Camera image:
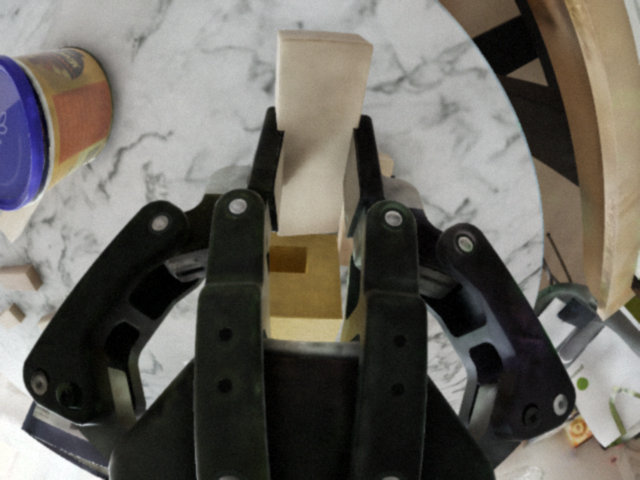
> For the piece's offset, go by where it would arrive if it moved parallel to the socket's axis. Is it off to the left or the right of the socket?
right
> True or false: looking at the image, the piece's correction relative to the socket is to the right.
False
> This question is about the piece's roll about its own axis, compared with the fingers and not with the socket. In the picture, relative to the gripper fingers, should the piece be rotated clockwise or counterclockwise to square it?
It should be rotated clockwise.
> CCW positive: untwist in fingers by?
-10°
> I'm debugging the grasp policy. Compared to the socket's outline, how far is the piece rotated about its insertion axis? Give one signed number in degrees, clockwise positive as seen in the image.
-9°
